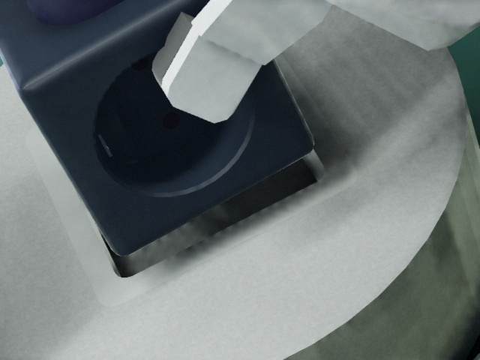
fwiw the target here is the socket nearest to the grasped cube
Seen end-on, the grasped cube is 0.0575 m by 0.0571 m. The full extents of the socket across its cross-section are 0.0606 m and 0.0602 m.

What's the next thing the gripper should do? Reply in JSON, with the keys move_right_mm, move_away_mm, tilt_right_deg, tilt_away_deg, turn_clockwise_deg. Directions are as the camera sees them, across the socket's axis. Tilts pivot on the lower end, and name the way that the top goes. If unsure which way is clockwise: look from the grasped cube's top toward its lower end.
{"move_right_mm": -1.0, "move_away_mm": 9.3, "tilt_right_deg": 3, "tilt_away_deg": -12, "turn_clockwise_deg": 1}
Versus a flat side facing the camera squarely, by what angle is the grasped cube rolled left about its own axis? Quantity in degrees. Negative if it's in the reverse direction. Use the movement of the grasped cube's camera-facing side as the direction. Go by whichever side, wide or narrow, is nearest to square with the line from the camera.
-1
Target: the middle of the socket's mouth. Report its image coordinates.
(185, 155)
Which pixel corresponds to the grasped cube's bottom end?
(190, 158)
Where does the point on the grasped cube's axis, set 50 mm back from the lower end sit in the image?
(108, 7)
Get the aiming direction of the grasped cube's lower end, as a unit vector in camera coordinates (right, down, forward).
[0.39, 0.73, 0.56]
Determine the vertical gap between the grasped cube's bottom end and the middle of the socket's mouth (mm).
7.5 mm
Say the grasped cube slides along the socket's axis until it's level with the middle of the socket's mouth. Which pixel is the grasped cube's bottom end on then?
(198, 176)
